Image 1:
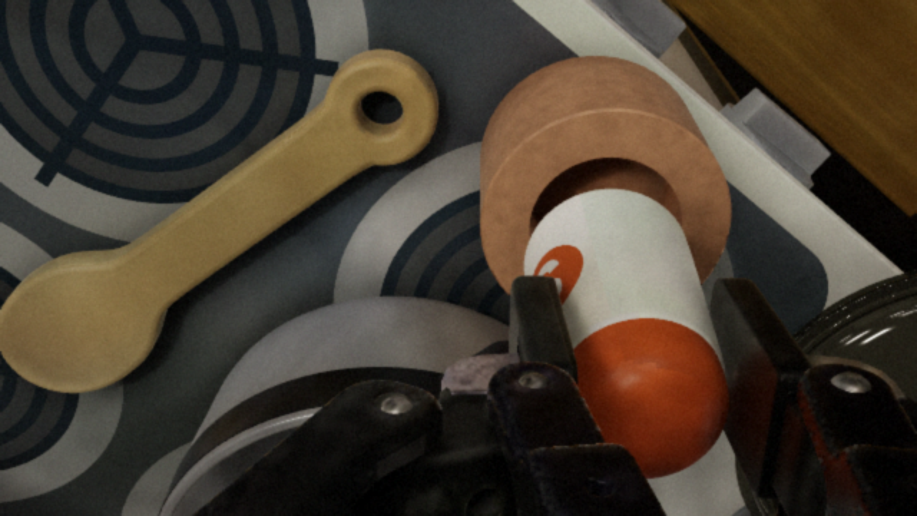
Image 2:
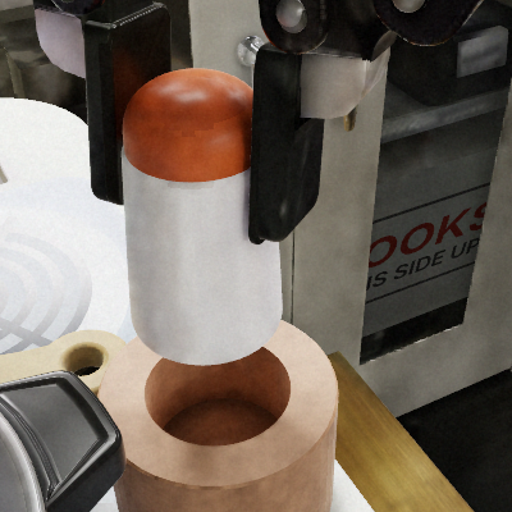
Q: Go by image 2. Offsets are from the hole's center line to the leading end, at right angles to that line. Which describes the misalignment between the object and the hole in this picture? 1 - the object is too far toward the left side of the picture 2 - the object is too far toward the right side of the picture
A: 1
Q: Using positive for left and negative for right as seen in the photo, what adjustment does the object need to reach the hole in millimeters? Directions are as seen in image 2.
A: -1.1 mm
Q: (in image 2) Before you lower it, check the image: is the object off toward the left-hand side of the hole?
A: Yes
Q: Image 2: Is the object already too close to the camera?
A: No
